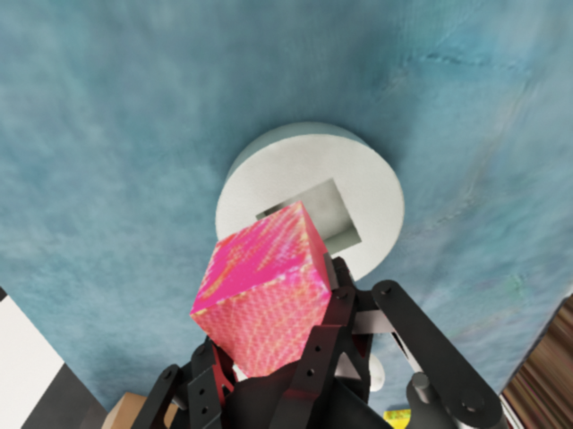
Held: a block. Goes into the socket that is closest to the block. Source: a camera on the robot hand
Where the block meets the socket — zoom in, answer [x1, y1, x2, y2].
[110, 99, 440, 429]
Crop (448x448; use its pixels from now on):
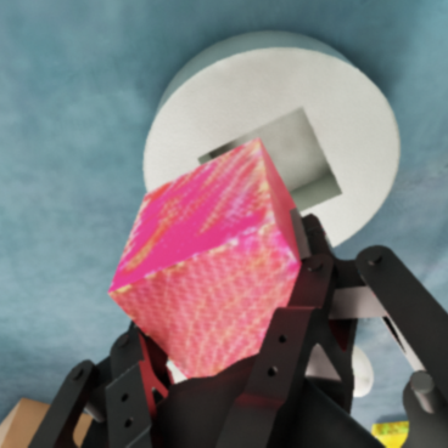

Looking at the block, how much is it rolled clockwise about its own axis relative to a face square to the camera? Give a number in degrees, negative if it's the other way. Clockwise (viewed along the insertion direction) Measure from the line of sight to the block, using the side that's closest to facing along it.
-27

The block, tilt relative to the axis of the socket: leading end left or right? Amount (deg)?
right, 1 deg

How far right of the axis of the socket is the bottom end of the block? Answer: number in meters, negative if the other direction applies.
-0.0276

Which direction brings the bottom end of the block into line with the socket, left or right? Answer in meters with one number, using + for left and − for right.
-0.0276

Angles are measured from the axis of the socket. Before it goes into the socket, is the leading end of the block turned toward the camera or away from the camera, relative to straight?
away

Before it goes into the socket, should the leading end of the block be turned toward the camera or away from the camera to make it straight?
toward

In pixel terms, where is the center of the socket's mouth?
(273, 176)

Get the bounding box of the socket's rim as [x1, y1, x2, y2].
[195, 105, 344, 234]

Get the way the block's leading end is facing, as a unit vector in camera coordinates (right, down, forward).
[-0.03, -0.43, 0.90]

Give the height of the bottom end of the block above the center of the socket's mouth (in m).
0.0342 m

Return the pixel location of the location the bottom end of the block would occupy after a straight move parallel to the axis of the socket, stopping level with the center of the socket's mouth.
(229, 179)
